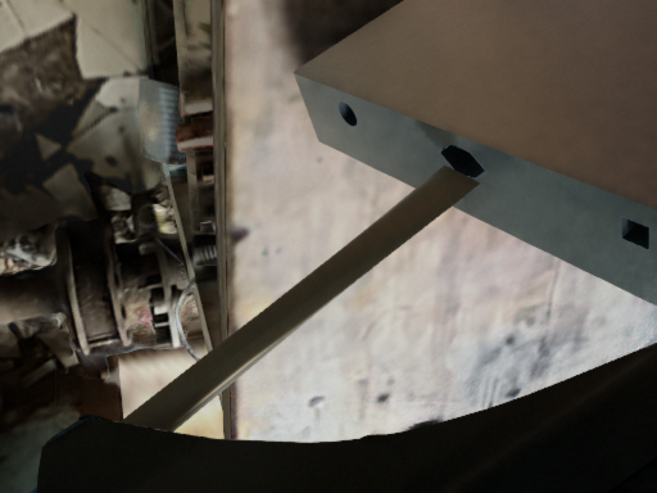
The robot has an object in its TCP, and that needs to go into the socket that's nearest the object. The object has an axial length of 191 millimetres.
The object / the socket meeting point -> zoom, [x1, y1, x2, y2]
[340, 100, 540, 300]
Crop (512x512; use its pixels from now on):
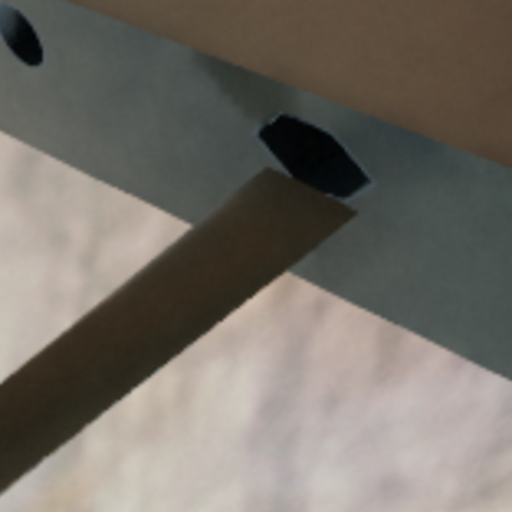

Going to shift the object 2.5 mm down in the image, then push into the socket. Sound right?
No. That move goes the wrong way. Tilt the object's tail end 5 degrees closer to the camera, pivoting on its leading end. Shift the object 2.5 mm up in the image. Then guide it straight in.

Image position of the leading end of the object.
[311, 189]

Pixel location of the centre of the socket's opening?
[311, 156]

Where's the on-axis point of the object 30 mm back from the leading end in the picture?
[82, 373]

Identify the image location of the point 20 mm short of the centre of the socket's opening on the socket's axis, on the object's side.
[165, 270]

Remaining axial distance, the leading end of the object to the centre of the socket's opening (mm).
2.3 mm

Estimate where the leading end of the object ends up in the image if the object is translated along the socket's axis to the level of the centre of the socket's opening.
[328, 176]
